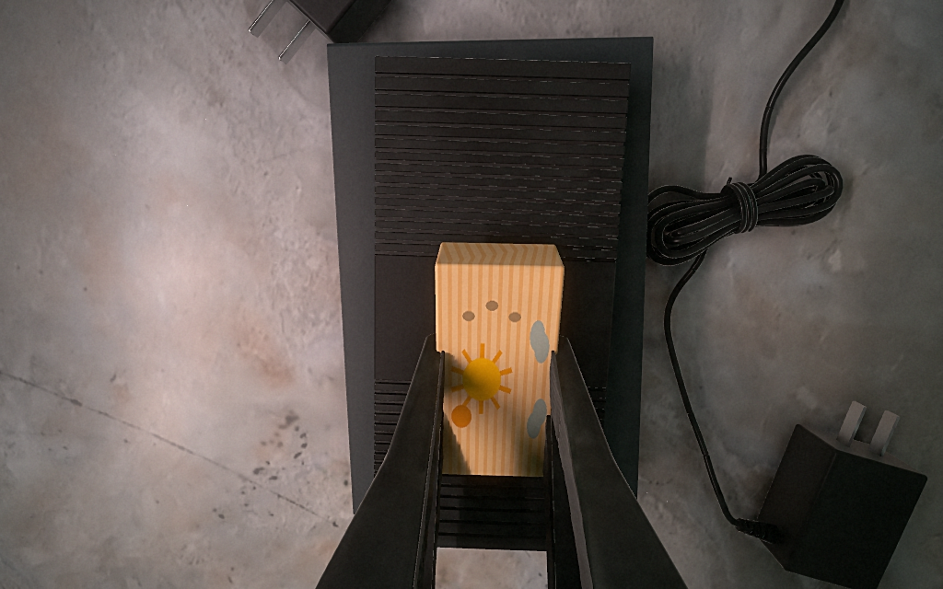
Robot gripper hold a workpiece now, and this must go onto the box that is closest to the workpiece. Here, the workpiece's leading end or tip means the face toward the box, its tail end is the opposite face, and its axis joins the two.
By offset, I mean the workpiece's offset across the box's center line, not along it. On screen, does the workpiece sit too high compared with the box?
No
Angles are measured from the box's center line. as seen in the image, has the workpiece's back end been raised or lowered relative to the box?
it's been lowered.
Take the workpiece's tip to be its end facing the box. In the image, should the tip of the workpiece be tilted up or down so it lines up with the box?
down
